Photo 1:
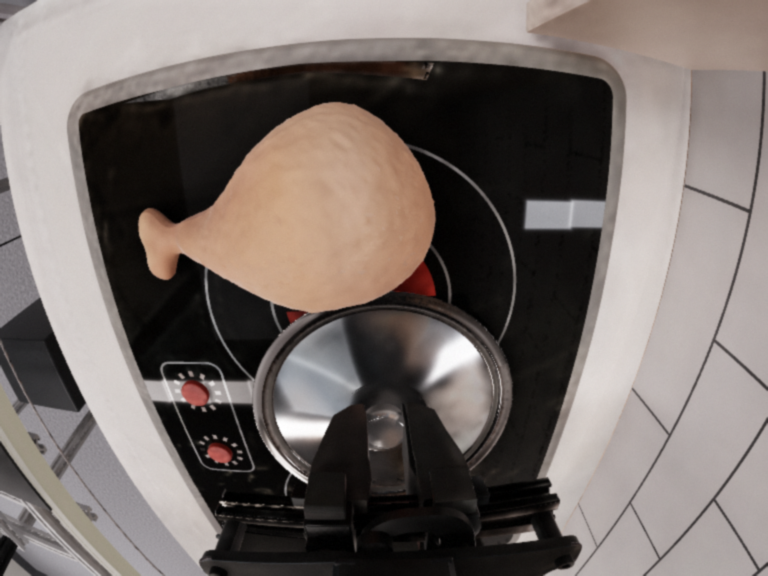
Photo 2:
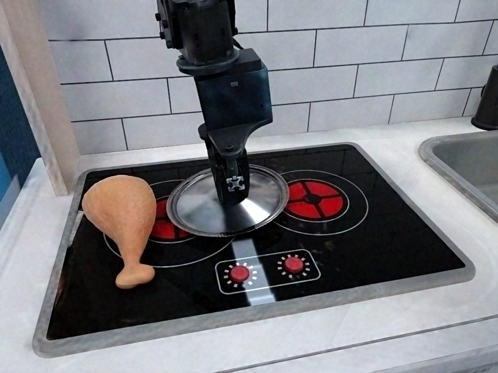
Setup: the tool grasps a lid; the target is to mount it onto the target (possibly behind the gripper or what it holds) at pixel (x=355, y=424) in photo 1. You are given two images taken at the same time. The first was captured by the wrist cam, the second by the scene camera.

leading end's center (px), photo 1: (384, 411)
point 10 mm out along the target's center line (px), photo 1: (354, 441)
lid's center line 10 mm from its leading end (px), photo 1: (385, 427)
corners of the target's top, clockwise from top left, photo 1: (75, 114), (614, 80), (509, 545), (237, 553)
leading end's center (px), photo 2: (228, 199)
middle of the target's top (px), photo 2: (246, 211)
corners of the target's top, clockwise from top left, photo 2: (86, 171), (351, 143), (468, 267), (43, 343)
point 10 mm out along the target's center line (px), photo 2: (246, 201)
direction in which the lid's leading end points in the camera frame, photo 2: [0.11, 0.82, 0.56]
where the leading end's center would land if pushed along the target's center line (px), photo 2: (228, 204)
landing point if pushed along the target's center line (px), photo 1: (383, 401)
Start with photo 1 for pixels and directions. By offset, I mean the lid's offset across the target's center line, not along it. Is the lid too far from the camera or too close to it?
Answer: Too close to the camera, by 12.9 mm.
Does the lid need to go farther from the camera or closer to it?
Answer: Farther from the camera, by 12.9 mm.
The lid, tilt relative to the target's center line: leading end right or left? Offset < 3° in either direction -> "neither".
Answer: neither
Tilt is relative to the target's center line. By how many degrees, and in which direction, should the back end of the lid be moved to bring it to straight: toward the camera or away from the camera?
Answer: 6°, away from the camera
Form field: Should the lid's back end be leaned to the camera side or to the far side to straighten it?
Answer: The back end should be leaned 6° to the far side.
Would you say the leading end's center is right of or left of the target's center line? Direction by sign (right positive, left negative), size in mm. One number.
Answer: 11.4
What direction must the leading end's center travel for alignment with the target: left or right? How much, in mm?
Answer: left, 11.4 mm
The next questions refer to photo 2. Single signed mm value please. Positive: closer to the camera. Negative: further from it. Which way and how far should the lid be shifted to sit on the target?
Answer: 9.7
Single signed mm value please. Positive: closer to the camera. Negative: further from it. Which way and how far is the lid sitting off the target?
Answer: -9.7
